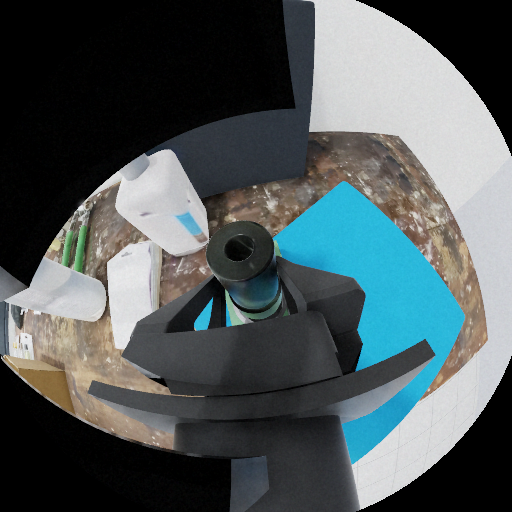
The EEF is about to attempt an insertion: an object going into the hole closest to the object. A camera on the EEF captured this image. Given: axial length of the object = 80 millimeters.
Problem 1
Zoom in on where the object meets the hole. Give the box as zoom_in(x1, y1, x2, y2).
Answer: zoom_in(190, 210, 320, 340)
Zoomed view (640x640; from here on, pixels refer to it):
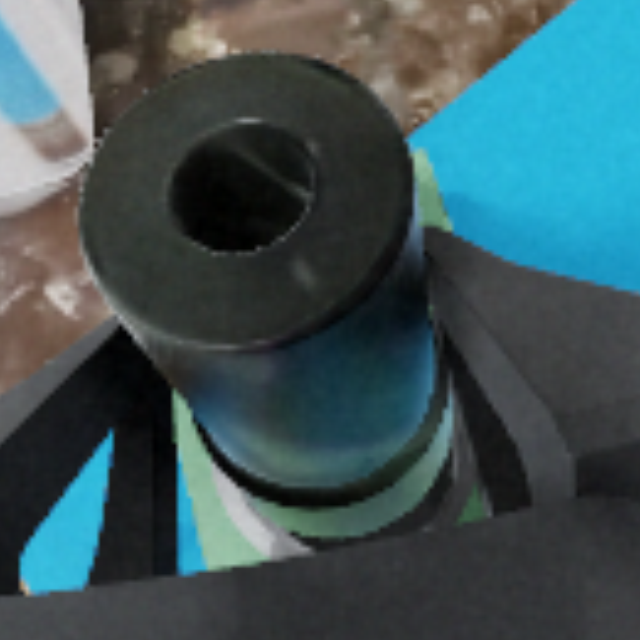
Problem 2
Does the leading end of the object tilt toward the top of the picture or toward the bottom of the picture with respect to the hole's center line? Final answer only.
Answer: down
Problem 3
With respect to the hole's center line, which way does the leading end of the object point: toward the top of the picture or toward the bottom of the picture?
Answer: down
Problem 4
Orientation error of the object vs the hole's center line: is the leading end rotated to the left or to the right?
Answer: right
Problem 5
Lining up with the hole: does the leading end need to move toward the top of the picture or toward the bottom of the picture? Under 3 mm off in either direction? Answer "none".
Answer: none
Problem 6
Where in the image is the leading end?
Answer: [334, 421]
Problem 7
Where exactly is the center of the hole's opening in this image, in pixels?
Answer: [343, 441]
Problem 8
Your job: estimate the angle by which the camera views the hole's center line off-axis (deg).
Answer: 8
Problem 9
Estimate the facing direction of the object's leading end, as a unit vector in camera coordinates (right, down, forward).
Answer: [0.13, 0.51, 0.85]
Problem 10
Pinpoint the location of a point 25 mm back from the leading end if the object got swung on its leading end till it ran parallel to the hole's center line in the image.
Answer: [321, 398]
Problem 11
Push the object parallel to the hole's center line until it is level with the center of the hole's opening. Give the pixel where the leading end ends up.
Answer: [339, 430]
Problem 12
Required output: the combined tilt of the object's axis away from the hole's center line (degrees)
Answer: 10
